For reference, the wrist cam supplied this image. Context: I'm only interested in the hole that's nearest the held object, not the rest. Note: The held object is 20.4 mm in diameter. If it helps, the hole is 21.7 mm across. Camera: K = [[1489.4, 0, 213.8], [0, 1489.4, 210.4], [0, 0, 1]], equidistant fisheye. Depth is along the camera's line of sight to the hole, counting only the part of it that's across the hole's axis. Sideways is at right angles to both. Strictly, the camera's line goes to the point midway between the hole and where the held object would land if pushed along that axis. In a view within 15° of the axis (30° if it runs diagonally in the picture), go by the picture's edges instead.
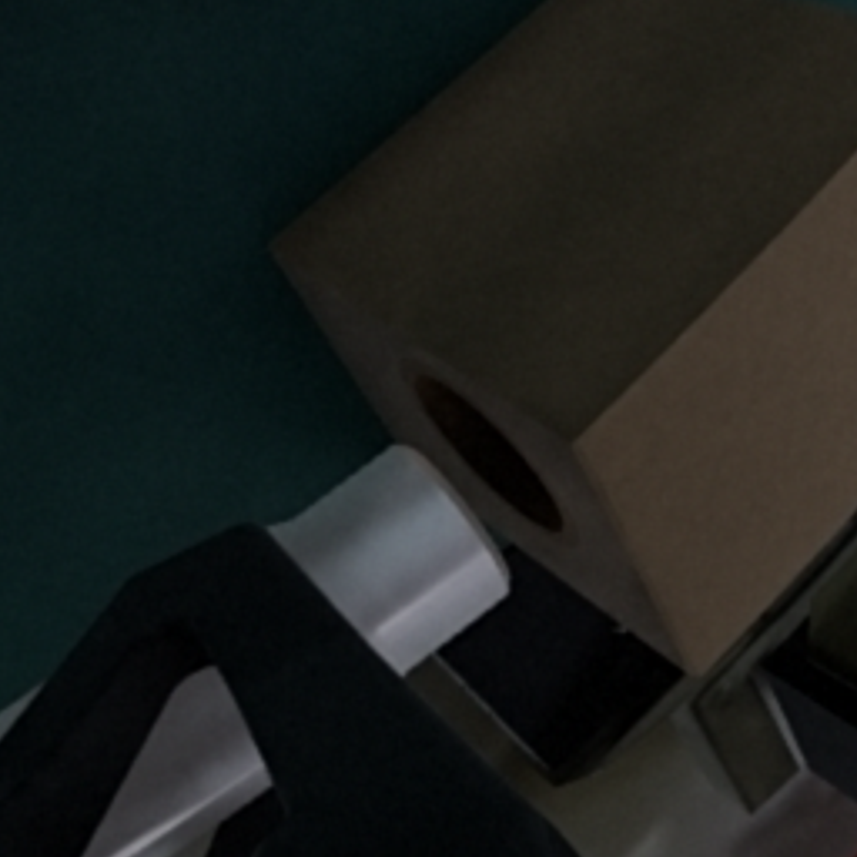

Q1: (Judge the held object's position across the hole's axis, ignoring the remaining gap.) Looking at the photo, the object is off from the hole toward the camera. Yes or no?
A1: Yes
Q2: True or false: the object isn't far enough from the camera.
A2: True
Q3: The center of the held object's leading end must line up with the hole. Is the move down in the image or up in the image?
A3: up
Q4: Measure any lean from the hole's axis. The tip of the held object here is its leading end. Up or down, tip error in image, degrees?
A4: Down 6°
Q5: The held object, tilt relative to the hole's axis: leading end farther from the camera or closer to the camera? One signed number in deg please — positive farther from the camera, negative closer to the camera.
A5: -2
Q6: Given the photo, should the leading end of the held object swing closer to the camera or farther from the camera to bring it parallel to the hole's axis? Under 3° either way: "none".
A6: none
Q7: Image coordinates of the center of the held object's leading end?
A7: (457, 513)
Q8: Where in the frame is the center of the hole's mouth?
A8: (487, 454)
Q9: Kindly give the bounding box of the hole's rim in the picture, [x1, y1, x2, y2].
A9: [413, 373, 564, 532]
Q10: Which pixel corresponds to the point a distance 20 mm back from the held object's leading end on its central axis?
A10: (288, 640)
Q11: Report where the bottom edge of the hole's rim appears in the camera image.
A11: (560, 531)
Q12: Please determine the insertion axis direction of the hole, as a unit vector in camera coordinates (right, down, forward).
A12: [0.75, -0.64, 0.18]
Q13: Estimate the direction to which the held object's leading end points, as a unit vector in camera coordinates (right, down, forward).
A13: [0.81, -0.57, 0.13]
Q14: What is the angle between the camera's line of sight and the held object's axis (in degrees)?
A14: 82
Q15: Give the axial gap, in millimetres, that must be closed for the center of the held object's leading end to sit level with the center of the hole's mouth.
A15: 7.6 mm
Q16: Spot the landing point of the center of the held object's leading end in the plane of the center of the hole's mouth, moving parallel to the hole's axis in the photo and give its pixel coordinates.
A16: (513, 460)
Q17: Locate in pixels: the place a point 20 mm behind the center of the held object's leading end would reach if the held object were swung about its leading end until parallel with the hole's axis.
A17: (302, 656)
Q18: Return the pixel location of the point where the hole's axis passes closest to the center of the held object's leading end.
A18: (433, 505)
